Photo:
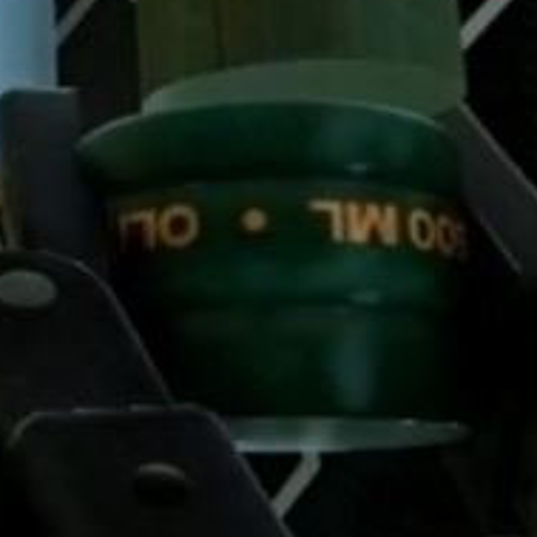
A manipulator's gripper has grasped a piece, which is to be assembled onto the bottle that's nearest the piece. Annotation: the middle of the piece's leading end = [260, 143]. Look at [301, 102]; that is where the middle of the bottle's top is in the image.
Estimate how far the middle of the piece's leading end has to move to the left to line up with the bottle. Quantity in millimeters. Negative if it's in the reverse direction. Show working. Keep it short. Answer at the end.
Leading end at [260, 143], bottle at [301, 102]
Gap along the axis ≈ 2.2 mm
Pushed straight on, it lands at [259, 117]
Its miss has a component of 43.8 px to the left
Scale that way ≈ 12.68 px/mm
Offset = 43.8 / 12.68 = 3.5 mm
Answer: -3.5
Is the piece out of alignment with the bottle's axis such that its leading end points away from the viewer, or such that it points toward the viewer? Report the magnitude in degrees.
away, 1°
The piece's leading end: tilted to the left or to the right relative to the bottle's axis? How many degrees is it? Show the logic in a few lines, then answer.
Leading end at [260, 143]
20 mm back along its center line: [273, 395]
If it were straight, that would be at [278, 395]
The difference has a component of 4.7 px to the left
At about 13.08 px/mm, that's 4.7 / 13.08 = 0.4 mm
Its tail end leans asin(0.4 / 20) = 1° that way, so its leading end points to the right
Answer: right, 1°
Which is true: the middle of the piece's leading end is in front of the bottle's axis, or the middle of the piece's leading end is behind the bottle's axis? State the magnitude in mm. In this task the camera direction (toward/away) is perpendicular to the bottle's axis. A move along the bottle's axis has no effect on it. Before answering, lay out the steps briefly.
Leading end at [260, 143], bottle at [301, 102]
Gap along the axis ≈ 2.2 mm
Pushed straight on, it lands at [259, 117]
Its miss has a component of 12.8 px away from the viewer
Scale that way ≈ 2.95 px/mm
Offset = 12.8 / 2.95 = 4.3 mm
Answer: behind, 4.3 mm
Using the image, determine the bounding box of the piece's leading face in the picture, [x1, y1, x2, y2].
[69, 94, 459, 183]
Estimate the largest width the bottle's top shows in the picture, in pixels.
329 px
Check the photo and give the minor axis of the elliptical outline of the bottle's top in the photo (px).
77 px
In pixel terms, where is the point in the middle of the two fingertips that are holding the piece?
[217, 190]
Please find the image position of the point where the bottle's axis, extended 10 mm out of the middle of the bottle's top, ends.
[311, 228]
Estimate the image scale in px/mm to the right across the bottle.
12.9
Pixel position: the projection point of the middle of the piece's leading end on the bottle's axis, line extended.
[303, 129]
